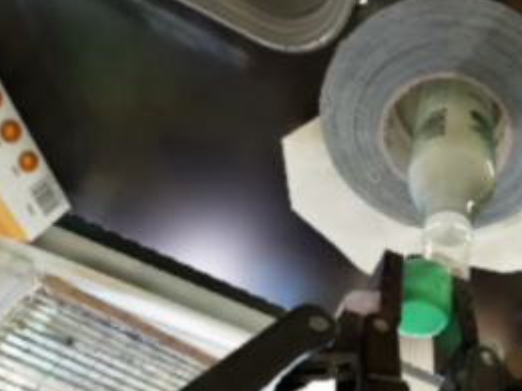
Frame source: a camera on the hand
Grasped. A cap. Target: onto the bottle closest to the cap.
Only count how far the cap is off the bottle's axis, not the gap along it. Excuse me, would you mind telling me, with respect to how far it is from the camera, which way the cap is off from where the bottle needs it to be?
Too near the camera
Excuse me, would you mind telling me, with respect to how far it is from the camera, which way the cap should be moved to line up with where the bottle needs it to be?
Farther from the camera
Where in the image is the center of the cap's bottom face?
(421, 278)
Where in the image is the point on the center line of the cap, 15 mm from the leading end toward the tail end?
(417, 307)
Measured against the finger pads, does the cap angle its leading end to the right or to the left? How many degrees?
0 degrees
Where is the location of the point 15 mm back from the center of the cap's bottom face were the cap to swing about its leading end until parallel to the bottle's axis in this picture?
(417, 307)
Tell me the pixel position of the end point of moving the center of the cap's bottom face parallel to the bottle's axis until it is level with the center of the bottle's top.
(422, 269)
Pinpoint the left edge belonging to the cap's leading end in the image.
(390, 275)
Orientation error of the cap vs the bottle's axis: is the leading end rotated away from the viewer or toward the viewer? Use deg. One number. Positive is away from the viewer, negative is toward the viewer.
0
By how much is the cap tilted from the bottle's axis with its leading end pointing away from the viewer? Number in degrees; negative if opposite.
0
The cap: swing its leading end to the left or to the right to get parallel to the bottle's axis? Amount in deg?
0 degrees
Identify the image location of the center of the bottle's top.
(444, 278)
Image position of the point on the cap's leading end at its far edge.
(420, 296)
